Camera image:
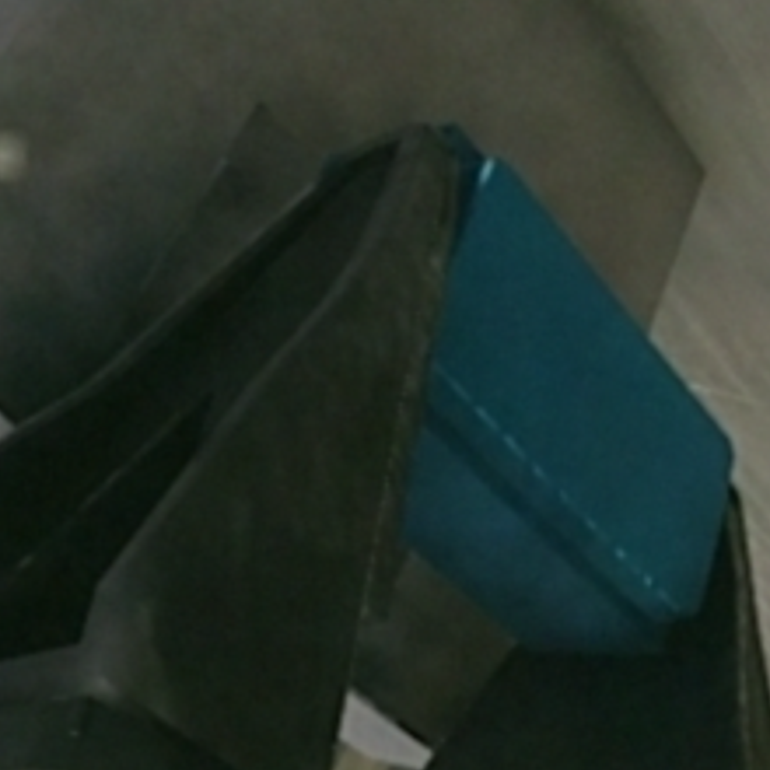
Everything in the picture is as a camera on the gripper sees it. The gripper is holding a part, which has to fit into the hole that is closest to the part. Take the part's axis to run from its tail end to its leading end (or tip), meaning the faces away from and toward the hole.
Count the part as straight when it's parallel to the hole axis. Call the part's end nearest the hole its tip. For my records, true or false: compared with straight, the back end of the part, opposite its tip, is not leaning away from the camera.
False

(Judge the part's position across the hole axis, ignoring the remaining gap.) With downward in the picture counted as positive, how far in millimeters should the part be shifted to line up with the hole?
-5 mm

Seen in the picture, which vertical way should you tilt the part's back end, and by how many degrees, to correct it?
Down, 5°

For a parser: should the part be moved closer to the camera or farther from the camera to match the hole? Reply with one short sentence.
It should be moved closer to the camera.
